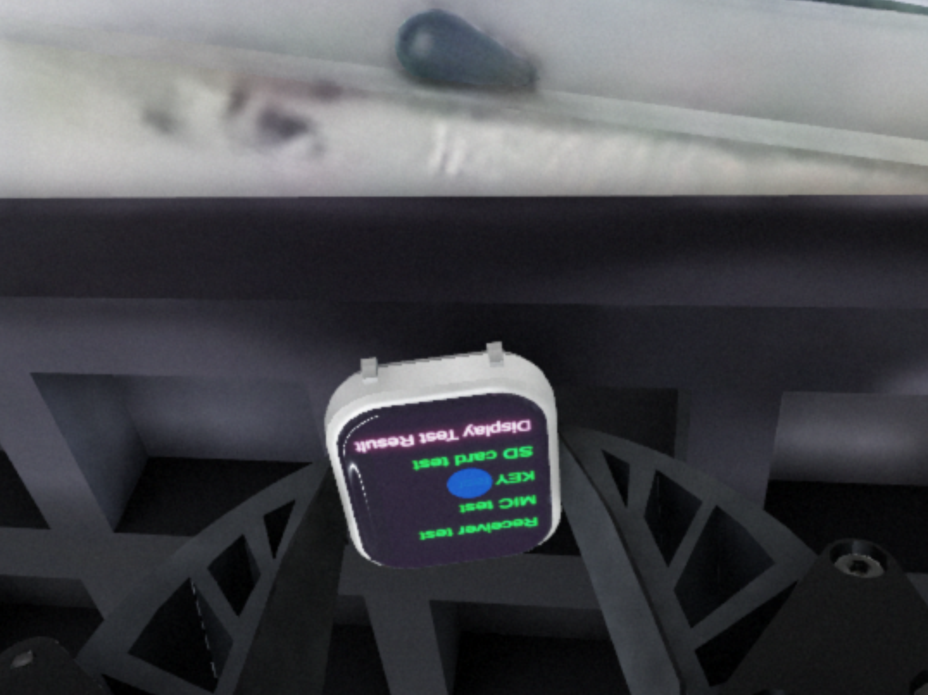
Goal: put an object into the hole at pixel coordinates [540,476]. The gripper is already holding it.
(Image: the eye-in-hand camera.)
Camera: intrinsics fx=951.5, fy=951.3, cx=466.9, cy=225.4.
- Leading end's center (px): (445, 436)
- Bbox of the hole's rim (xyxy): [382, 380, 693, 561]
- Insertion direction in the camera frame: [0.11, -0.61, 0.78]
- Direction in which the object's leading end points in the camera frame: [-0.09, -0.59, 0.80]
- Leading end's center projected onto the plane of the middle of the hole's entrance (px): (454, 383)

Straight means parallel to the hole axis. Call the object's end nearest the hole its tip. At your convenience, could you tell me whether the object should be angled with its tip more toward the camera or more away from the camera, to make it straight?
Toward

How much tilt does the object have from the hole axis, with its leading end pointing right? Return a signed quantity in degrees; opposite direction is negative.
-12

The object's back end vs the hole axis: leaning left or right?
Right

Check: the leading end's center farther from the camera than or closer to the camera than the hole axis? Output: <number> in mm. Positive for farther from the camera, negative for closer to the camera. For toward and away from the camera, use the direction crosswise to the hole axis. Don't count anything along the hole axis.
-23.9
